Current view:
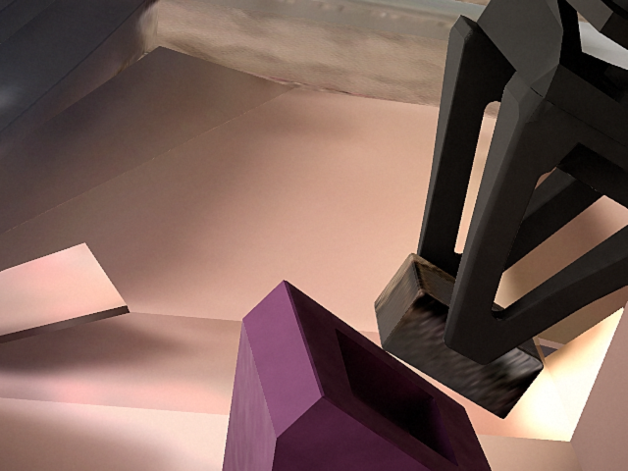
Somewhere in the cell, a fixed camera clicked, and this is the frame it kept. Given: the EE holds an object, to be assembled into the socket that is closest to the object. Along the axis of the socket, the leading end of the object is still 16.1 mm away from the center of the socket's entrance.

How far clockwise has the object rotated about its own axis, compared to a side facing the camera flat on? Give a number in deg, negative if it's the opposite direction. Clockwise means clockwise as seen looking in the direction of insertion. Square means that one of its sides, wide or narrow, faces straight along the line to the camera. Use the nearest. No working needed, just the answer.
-25
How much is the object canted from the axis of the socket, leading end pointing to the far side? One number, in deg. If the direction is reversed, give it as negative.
1
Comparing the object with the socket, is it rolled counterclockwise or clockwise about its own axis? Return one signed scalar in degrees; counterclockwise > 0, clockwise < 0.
-11
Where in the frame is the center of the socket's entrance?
(395, 396)
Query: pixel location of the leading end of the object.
(436, 362)
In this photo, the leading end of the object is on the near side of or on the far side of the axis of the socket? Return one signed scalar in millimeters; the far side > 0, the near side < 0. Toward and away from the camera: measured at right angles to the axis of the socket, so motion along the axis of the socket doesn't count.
-0.8
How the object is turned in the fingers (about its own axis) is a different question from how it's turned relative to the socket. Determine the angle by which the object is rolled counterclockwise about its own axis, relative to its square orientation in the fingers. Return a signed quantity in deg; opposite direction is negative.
0
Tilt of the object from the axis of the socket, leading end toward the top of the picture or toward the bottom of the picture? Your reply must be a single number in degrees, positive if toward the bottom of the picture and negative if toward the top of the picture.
10
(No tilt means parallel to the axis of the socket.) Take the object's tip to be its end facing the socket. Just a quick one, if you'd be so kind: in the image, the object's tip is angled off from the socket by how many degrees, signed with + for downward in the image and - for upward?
+10°
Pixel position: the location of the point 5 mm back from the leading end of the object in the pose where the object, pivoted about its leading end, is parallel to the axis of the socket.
(448, 350)
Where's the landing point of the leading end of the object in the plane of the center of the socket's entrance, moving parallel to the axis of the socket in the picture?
(395, 398)
